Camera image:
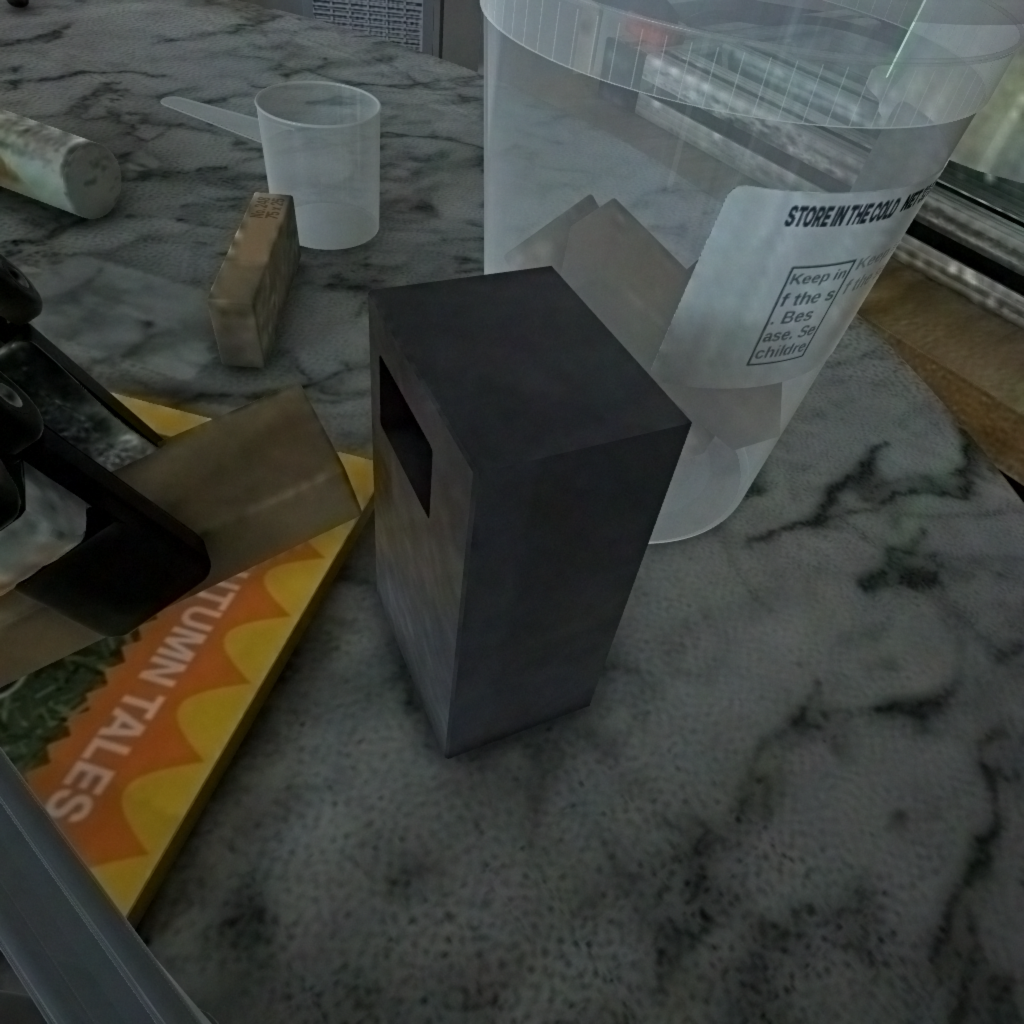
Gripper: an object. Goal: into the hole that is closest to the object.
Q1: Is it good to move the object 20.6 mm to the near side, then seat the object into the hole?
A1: Not yet. Swing the object's tail end 12° toward the top of the picture and 7° to the near side, pivoting on its leading end. Roll it 4° counterclockwise, as seen from its tail end. Then make that move, and slide it straight in.

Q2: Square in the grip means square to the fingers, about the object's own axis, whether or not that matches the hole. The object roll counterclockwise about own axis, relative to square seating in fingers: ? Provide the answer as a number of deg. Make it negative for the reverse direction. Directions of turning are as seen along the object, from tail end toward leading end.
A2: -8
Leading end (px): (331, 447)
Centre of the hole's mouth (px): (403, 435)
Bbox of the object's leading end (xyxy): [298, 379, 364, 516]
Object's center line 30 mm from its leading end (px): (181, 512)
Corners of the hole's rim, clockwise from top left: (379, 352), (432, 449), (429, 521), (380, 424)
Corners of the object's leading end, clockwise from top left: (298, 379), (345, 467), (364, 516), (320, 431)
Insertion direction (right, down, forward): [0.90, -0.23, 0.36]
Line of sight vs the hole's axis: 75°

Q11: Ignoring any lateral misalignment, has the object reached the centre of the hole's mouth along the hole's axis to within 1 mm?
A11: No
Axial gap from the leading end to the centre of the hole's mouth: 9.3 mm
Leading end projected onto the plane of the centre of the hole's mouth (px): (377, 438)
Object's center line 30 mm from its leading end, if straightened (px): (167, 481)
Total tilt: 14°
